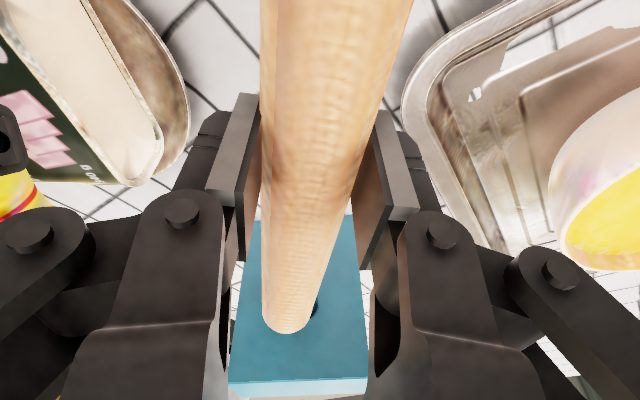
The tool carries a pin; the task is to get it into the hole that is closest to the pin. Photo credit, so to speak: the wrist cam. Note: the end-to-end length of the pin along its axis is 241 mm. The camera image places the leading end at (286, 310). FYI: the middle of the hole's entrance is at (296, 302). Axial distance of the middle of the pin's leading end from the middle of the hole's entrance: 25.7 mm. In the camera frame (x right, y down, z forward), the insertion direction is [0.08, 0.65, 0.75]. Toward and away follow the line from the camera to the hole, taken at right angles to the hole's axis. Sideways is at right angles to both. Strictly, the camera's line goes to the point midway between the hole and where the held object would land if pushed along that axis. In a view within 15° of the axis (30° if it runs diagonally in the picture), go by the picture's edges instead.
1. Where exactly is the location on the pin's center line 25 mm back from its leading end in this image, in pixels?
(290, 291)
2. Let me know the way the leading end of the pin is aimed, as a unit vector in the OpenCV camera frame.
[-0.14, 0.63, 0.77]
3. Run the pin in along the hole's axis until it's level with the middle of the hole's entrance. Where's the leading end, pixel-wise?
(293, 328)
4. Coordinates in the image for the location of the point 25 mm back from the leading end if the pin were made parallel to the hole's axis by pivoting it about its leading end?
(278, 289)
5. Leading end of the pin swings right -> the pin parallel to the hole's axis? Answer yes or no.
yes
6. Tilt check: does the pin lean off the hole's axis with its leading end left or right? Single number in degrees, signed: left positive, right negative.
11
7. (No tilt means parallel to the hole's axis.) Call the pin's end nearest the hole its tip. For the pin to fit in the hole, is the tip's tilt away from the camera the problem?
Yes
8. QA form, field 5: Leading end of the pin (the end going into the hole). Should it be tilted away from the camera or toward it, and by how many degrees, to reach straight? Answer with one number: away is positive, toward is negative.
-6°
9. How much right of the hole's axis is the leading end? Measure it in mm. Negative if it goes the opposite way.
-7.0
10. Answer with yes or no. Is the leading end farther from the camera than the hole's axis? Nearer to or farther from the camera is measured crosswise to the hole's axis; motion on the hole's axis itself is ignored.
no
